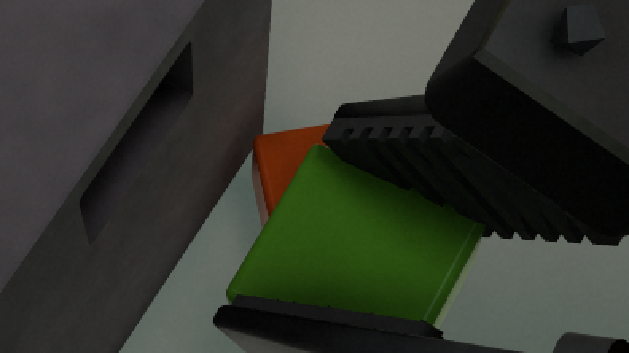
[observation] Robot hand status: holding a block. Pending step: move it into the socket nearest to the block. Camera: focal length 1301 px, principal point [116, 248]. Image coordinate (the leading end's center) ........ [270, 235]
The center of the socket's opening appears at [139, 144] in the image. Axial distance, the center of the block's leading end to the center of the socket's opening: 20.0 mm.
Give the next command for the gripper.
Tilt the block's back end 3° down in the image and 3° farther from the camera, pivoting on its leading end. Shift the block 2.5 mm up in the image and 19.7 mm closer to the camera. Then guide it straight in.

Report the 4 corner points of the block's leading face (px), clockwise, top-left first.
[313, 137], [313, 183], [228, 329], [221, 293]

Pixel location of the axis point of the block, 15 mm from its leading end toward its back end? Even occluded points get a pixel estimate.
[357, 277]

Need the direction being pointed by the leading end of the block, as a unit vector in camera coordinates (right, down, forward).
[-0.85, -0.43, 0.30]

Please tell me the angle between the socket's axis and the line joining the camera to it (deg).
74

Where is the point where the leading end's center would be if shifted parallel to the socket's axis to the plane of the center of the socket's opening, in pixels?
[161, 175]

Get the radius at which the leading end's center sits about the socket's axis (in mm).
19.8
